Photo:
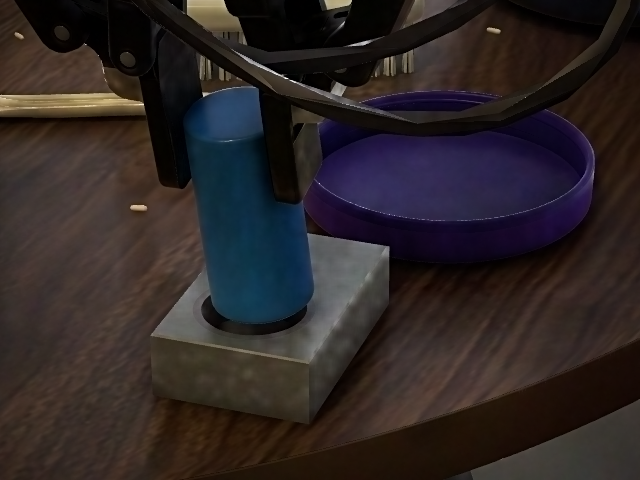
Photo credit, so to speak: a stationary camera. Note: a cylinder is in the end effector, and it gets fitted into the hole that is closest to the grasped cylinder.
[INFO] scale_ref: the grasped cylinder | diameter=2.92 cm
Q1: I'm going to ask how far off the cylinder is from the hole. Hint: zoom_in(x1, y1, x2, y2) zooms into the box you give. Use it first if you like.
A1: zoom_in(40, 90, 430, 480)
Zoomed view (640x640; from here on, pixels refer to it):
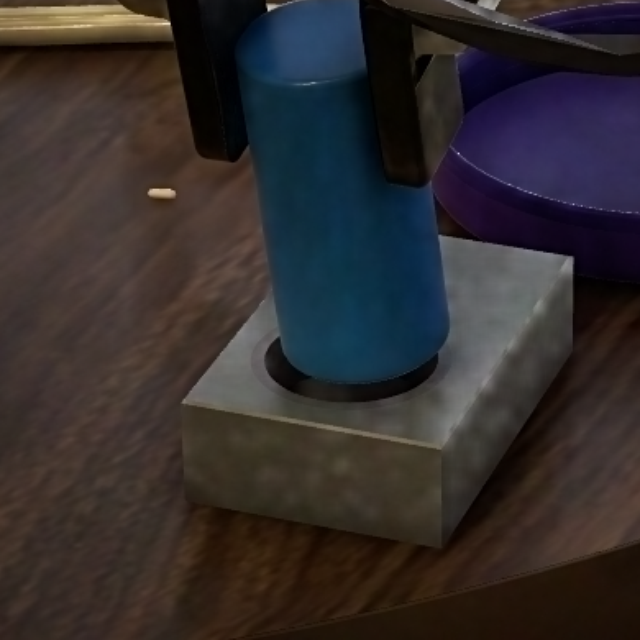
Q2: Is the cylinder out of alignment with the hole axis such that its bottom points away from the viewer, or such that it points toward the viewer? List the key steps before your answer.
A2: If it were straight, the cylinder would be seen about 60° from end-on
It's seen about 56° from end-on
Its top leans 60 - 56 = 4° toward the viewer, so its bottom points away from the viewer
Final answer: away
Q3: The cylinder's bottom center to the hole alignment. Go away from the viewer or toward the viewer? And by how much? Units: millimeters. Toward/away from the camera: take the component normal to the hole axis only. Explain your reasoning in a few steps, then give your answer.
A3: Bottom at [366, 337], hole at [351, 358]
Gap along the axis ≈ 3.9 mm
Pushed straight in, it lands at [366, 356]
Its miss has a component of 1.3 px away from the viewer
Scale that way ≈ 2.9 px/mm
Offset = 1.3 / 2.9 = 0.4 mm
Final answer: 0.4 mm toward
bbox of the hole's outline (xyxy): [264, 316, 437, 402]
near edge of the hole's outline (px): [352, 402]
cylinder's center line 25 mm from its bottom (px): [348, 215]
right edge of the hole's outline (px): [438, 356]
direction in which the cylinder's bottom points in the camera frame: [0.11, 0.83, 0.54]
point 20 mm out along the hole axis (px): [349, 256]
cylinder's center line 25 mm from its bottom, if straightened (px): [364, 208]
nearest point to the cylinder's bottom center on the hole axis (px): [350, 338]
